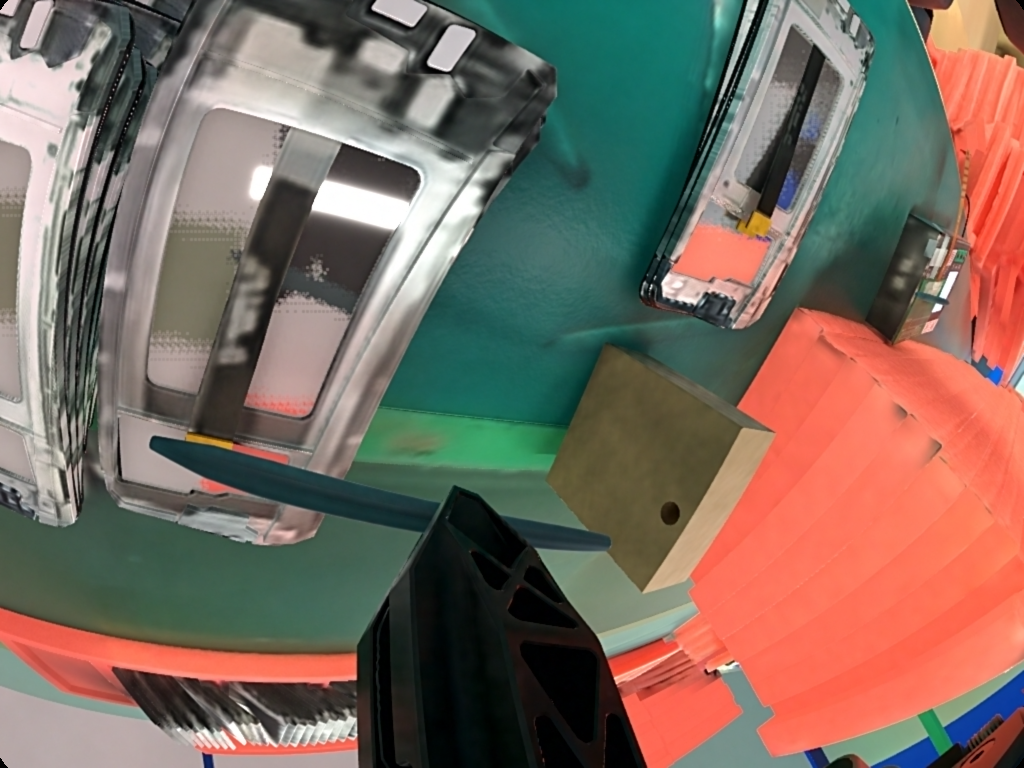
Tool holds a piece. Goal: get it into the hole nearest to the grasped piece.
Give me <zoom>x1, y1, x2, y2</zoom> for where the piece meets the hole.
<zoom>520, 430, 730, 640</zoom>
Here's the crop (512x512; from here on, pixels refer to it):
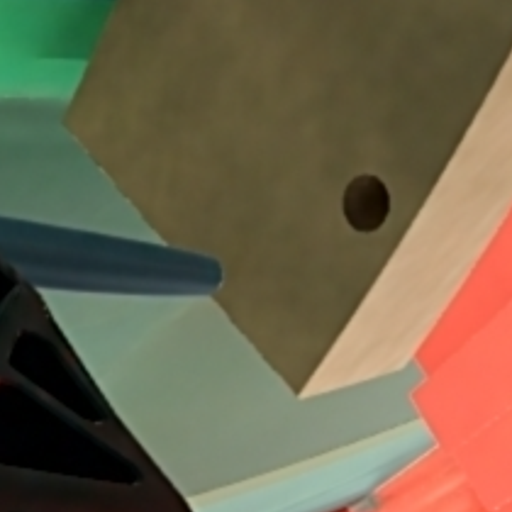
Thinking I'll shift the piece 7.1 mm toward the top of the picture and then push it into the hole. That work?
No. Swing the piece's rear end 8 degrees toward the bottom of the picture and 10 degrees away from the viewer, pivoting on its leading end. Then make that move, and push it straight in.
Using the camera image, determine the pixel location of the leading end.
(209, 276)
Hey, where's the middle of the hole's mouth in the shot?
(365, 203)
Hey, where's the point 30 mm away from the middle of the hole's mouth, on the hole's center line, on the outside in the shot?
(219, 217)
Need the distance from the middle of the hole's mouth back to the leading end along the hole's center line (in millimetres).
32.6 mm
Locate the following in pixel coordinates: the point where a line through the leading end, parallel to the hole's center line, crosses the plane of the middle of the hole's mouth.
(370, 252)
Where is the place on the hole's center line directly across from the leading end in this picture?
(204, 218)
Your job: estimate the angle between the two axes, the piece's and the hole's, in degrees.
13 degrees
